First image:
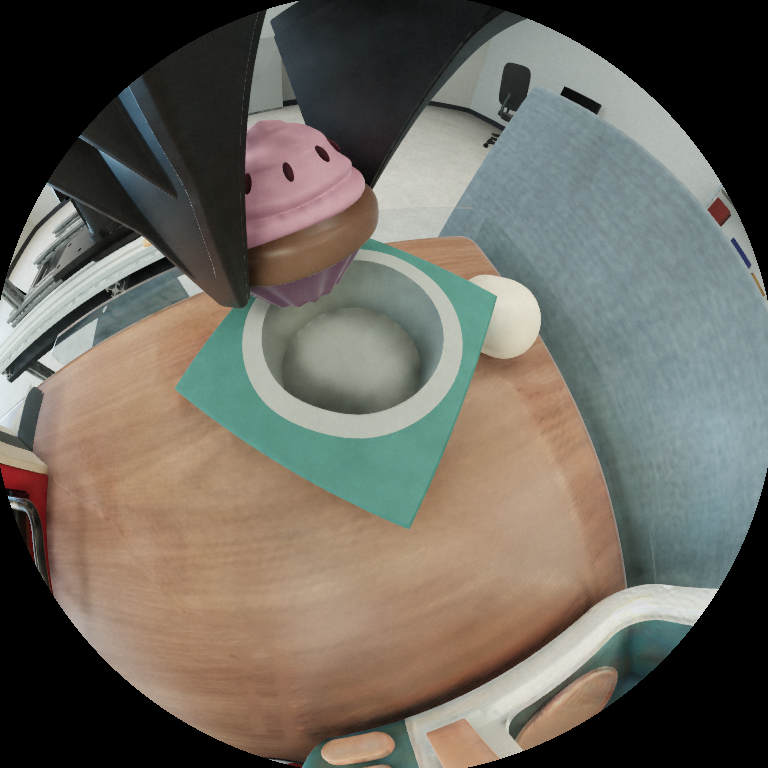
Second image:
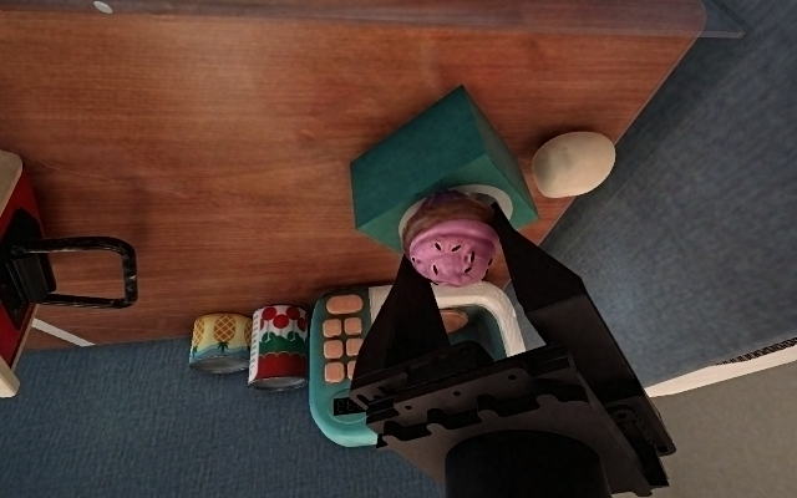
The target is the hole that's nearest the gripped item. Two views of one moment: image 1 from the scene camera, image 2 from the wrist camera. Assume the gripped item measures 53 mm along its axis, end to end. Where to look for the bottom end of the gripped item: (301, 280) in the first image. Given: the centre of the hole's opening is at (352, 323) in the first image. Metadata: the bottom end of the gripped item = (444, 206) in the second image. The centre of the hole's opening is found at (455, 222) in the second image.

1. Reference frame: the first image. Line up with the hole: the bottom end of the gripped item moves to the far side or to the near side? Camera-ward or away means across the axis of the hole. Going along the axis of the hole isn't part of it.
Near side

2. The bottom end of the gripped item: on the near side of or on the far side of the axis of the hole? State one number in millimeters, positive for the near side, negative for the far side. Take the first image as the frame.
-18.2

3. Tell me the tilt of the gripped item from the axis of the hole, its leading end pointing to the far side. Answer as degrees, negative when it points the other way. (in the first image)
-7

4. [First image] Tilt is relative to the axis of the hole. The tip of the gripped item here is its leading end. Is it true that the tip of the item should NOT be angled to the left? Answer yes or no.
no
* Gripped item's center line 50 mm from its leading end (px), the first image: (262, 132)
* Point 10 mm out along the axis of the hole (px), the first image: (353, 303)
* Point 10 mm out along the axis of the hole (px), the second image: (458, 236)
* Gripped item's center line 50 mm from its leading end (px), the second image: (459, 280)
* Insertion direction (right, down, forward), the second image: [-0.13, -0.85, 0.51]
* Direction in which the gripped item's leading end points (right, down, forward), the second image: [-0.07, -0.78, 0.63]
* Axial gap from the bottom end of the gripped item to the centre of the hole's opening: 2.7 mm
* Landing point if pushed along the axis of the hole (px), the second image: (443, 202)
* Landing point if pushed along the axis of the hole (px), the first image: (302, 285)
